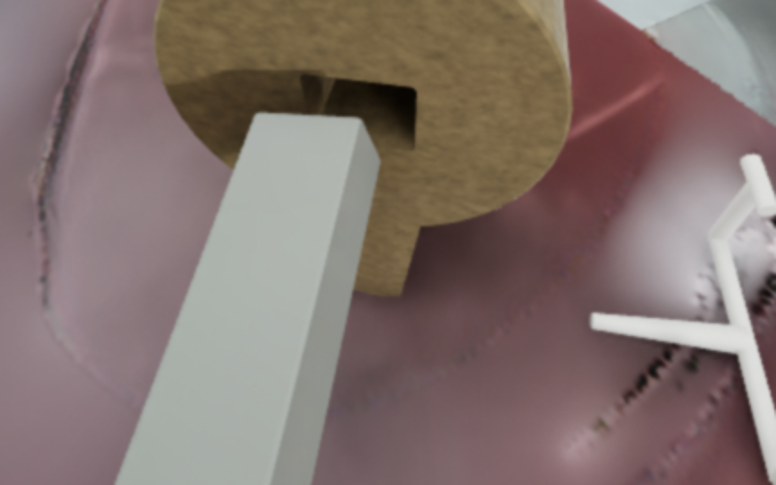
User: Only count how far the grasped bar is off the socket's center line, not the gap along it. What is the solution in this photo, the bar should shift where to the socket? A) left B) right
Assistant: B

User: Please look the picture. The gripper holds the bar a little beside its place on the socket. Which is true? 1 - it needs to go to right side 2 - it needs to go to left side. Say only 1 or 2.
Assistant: 1

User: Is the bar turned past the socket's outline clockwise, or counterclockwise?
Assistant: counterclockwise

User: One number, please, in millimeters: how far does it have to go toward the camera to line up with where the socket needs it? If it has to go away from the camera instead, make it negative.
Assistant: -2.2 mm

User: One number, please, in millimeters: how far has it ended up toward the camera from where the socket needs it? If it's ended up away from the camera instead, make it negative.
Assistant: +2.2 mm

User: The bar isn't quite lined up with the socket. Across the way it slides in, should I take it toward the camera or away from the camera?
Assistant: away

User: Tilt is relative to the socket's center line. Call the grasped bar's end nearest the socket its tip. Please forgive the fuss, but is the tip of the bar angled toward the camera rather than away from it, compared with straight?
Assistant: Yes

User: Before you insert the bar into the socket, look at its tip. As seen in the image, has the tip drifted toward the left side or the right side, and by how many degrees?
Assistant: The left side, 3 degrees
